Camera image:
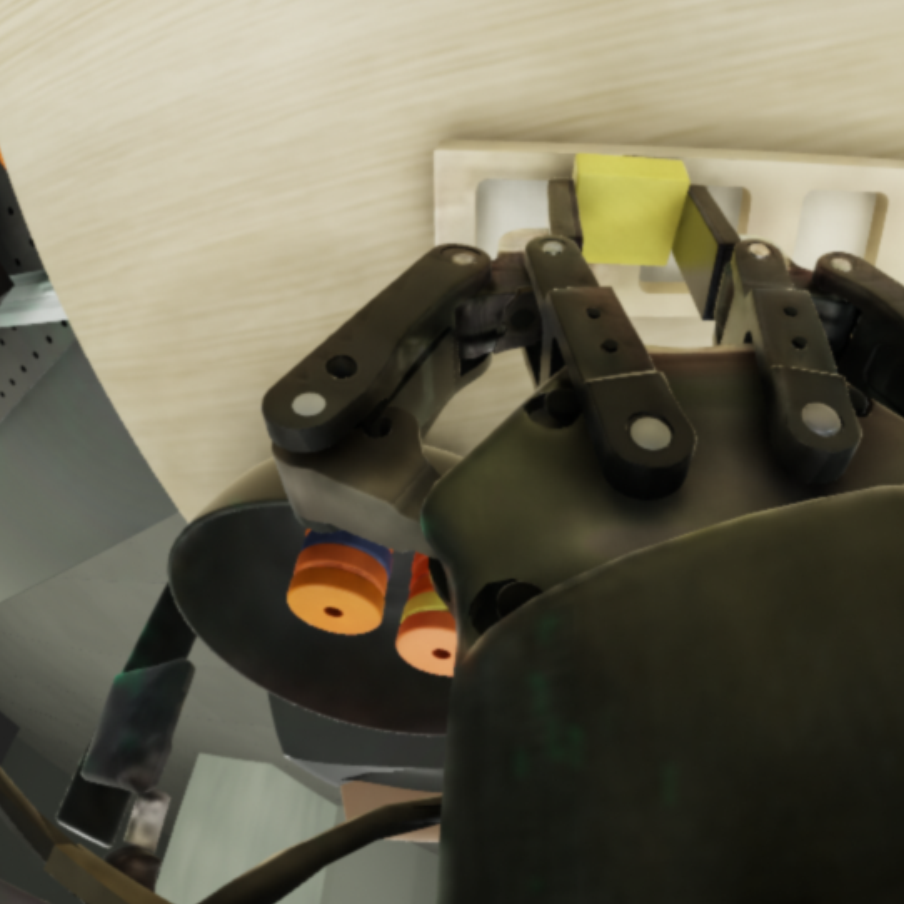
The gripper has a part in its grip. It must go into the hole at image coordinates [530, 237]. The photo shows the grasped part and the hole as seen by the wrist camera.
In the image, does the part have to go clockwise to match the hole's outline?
No.
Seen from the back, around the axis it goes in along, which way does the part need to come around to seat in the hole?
Counterclockwise
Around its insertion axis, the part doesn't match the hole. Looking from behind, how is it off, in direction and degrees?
Clockwise by 2°
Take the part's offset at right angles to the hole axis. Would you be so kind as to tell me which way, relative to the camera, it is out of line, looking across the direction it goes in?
Toward the camera
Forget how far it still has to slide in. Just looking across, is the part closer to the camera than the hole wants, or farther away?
closer
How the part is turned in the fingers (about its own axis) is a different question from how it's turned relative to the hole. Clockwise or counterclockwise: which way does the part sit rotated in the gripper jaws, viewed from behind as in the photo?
Clockwise
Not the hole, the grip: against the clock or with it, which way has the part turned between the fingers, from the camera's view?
with
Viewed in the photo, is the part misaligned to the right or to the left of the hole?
Right
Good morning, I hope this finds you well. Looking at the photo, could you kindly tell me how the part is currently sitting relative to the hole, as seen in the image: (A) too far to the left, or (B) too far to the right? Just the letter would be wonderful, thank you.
B
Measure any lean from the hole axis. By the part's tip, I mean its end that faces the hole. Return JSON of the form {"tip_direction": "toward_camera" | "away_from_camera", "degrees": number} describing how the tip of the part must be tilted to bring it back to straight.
{"tip_direction": "away_from_camera", "degrees": 19}
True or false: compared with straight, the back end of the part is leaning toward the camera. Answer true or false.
false
